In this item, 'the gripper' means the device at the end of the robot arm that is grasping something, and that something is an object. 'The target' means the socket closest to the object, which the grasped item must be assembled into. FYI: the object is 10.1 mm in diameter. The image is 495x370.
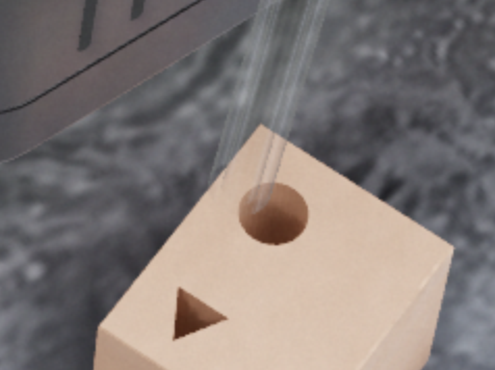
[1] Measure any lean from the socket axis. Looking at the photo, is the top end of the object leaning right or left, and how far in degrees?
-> Right, 4°

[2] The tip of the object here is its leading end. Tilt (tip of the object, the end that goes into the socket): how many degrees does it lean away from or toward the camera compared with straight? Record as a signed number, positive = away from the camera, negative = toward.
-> -6°

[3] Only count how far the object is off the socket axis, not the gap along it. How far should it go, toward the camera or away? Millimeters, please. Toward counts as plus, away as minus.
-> +2 mm

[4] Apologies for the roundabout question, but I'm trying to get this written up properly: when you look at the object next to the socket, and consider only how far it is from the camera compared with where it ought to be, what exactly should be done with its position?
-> Move it closer to the camera

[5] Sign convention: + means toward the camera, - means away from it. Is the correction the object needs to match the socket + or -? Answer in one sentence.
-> The correction is +.

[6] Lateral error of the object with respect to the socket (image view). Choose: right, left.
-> Left

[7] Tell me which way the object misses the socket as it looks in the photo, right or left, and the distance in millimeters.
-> Left, 6 millimeters
